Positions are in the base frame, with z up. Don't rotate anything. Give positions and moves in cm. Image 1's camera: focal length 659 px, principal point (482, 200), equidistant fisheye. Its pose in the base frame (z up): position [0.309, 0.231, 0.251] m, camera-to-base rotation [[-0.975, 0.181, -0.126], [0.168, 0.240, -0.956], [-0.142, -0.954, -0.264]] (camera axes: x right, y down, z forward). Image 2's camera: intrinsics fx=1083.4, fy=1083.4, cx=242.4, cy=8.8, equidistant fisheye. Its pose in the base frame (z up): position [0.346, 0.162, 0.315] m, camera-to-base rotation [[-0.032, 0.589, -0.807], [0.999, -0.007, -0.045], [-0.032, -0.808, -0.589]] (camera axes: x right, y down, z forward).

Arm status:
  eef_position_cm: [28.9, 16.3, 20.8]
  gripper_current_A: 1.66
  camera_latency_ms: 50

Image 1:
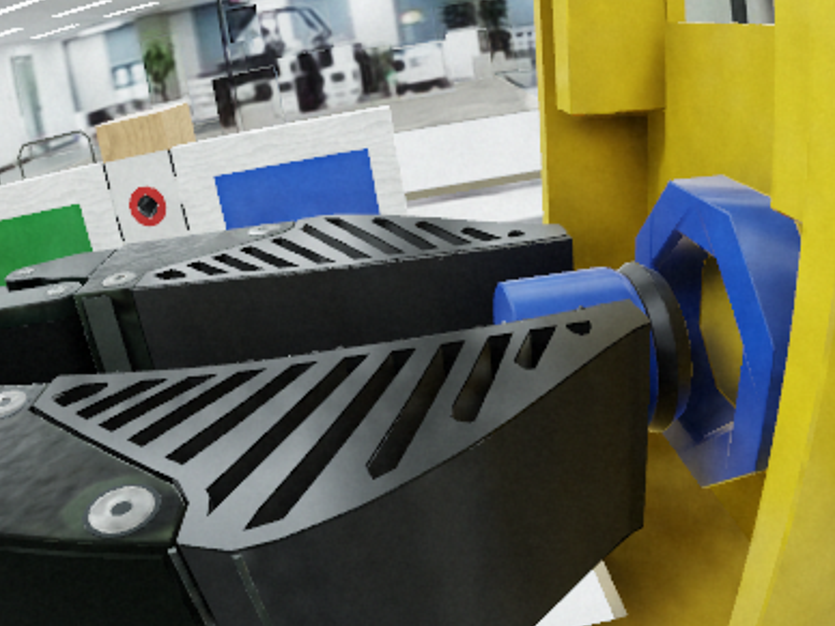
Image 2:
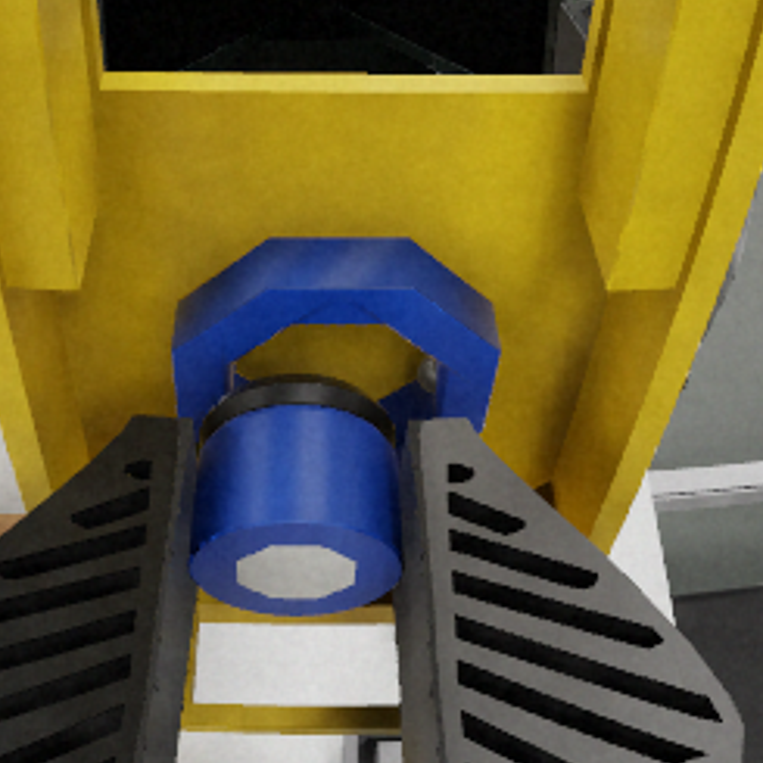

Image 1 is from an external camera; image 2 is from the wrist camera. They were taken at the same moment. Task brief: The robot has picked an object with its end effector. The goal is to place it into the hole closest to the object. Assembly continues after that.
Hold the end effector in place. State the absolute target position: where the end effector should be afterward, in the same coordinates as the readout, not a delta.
[28.9, 16.3, 20.8]
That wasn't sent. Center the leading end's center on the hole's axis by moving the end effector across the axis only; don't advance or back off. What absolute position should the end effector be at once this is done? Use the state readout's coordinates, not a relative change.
[28.9, 16.7, 21.0]
